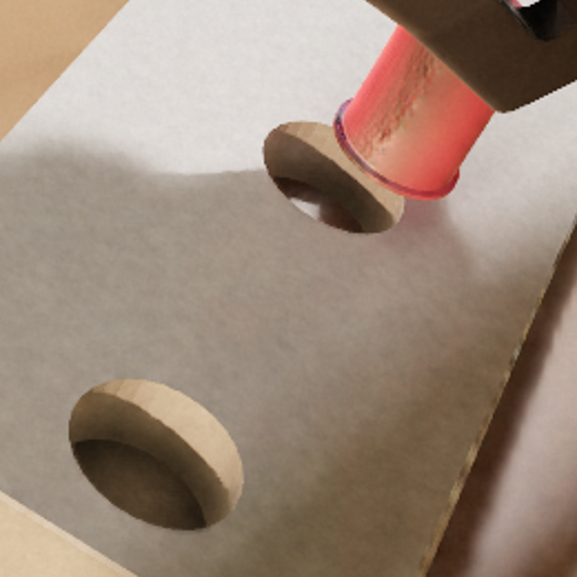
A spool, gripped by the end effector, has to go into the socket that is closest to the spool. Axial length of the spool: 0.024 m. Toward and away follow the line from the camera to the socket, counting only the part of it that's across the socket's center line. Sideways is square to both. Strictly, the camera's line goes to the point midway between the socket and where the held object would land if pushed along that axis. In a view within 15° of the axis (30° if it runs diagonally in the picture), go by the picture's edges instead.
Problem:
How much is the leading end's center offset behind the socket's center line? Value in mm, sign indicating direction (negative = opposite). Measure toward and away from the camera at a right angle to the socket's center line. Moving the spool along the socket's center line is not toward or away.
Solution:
5.7
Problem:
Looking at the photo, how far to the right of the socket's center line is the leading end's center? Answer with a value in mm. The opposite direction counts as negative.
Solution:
5.0
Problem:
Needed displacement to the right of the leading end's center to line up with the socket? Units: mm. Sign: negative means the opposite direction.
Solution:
-5.0
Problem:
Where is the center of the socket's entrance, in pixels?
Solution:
(334,176)
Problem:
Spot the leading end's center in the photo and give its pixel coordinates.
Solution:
(394,152)
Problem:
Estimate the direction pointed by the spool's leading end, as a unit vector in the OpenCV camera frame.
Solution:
[-0.41, 0.73, 0.55]
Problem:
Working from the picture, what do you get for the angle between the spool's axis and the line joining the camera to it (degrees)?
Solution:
56
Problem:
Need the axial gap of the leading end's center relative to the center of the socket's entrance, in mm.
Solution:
3.9
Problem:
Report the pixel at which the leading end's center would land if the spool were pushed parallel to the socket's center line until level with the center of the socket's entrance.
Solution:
(381,173)
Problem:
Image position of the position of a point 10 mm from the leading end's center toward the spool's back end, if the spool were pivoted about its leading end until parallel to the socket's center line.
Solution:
(428,95)
